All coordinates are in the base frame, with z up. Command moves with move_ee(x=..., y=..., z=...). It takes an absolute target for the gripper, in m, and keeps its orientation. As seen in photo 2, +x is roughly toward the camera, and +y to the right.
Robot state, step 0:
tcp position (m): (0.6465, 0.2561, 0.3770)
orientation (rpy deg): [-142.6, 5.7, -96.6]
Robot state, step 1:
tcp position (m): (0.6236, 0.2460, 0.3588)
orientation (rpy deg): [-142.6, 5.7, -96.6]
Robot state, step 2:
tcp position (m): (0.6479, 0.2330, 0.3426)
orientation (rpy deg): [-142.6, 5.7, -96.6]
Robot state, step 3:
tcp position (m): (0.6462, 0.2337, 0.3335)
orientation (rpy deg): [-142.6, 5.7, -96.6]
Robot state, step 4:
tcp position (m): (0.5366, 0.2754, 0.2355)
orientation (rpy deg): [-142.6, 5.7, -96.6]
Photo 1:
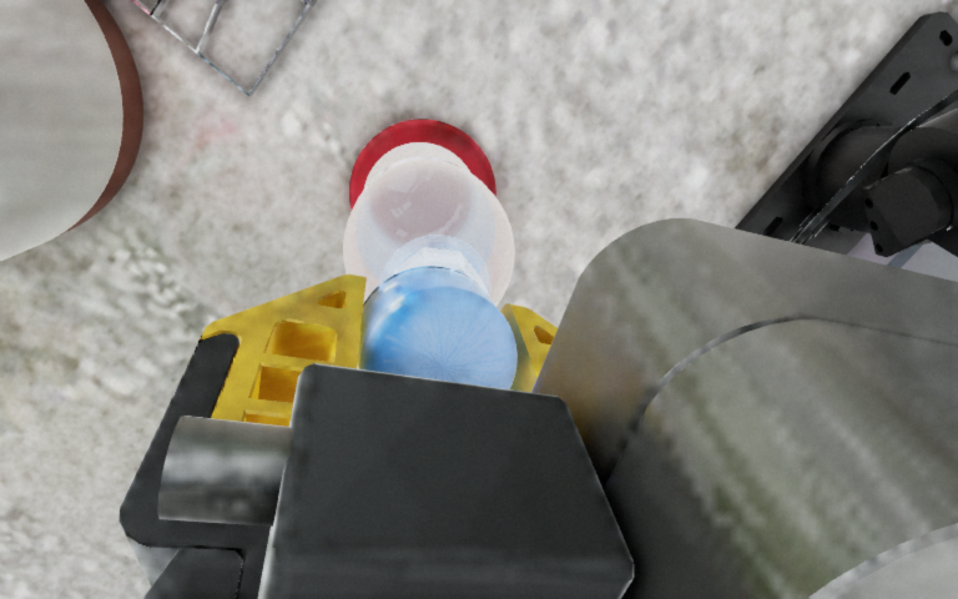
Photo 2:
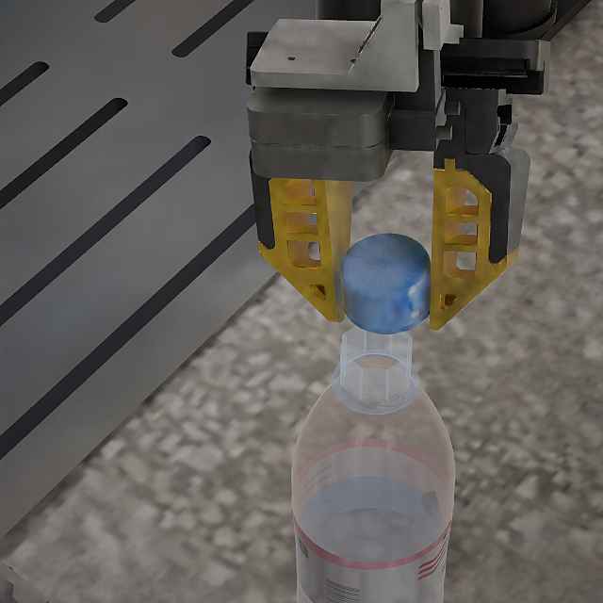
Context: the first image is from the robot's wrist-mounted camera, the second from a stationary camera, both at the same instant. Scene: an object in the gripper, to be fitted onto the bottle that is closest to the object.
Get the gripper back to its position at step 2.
move_ee(x=0.6479, y=0.2330, z=0.3426)
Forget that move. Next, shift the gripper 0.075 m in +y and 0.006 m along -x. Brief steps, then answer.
Now at (0.5366, 0.2754, 0.2355)
Move by (-0.0060, 0.0750, 0.0000)
x: 0.5366 - 0.0060 = 0.5306
y: 0.2754 + 0.0750 = 0.3504
z: 0.2355 + 0.0000 = 0.2355
Answer: move_ee(x=0.5306, y=0.3504, z=0.2355)
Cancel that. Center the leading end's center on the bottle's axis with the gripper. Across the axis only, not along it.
move_ee(x=0.5354, y=0.2714, z=0.2355)
